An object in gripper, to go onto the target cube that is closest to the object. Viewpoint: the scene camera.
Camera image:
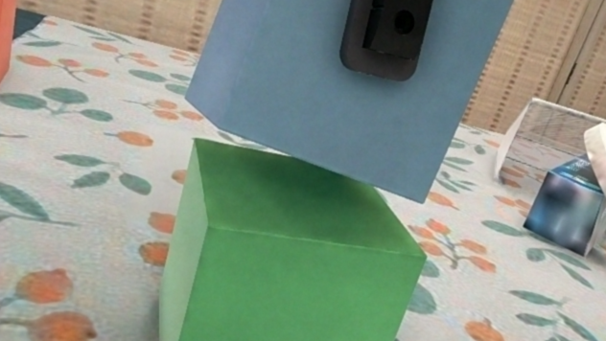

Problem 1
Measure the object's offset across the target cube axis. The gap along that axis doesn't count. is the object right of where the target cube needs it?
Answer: no

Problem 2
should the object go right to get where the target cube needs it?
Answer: yes

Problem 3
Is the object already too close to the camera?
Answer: No

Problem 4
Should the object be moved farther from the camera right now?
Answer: No

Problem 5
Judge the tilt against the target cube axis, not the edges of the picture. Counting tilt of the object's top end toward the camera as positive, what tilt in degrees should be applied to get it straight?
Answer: 13.4°

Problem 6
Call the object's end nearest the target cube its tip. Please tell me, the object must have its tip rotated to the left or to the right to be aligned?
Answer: To the right.

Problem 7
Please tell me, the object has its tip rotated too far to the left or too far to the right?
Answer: Too far to the left.

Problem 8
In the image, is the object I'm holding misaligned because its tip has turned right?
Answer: No
